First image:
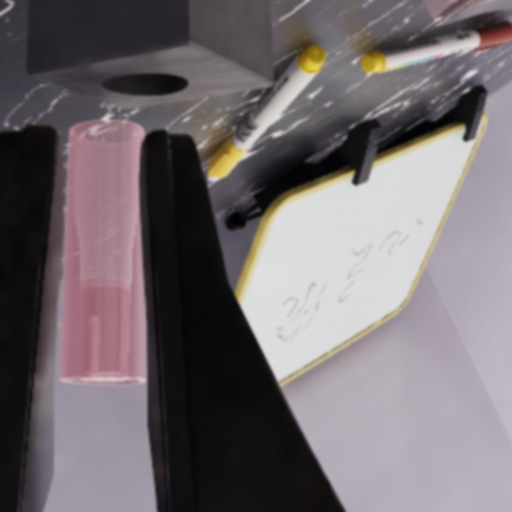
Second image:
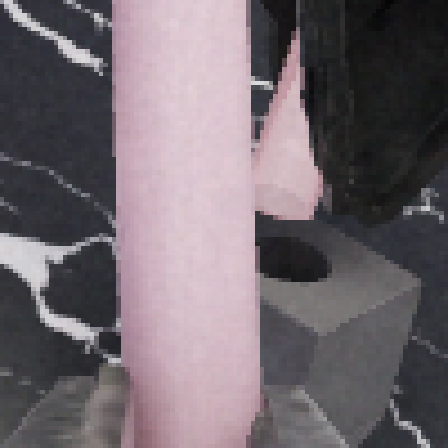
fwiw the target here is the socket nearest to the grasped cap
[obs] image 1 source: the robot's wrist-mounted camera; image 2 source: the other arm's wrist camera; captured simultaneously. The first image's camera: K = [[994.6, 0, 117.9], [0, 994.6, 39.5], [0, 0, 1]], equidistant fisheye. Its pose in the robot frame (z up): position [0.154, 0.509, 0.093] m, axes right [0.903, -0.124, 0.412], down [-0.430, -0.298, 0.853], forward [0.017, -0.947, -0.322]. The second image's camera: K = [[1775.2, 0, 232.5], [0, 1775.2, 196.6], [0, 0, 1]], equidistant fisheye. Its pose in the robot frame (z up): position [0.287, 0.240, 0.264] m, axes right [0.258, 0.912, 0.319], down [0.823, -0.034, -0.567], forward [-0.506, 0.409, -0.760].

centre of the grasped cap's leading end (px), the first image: [108, 131]

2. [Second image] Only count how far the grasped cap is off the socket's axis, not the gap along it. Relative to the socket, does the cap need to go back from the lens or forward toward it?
Forward toward the lens, 4.8 mm.

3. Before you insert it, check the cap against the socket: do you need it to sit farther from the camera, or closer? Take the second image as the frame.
Closer
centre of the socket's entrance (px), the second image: [288, 259]
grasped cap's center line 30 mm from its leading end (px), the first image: [105, 324]
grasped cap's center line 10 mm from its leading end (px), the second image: [297, 145]
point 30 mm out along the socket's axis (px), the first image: [147, 279]
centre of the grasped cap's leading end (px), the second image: [277, 200]
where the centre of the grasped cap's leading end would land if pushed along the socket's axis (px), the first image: [108, 87]
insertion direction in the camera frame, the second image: [-0.18, 0.86, 0.48]

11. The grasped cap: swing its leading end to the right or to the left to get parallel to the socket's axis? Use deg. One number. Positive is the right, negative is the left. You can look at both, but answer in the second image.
6
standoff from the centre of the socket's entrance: 7.1 mm
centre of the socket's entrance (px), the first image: [145, 84]
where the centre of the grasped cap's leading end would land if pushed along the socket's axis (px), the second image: [268, 239]
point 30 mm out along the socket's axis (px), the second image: [328, 89]
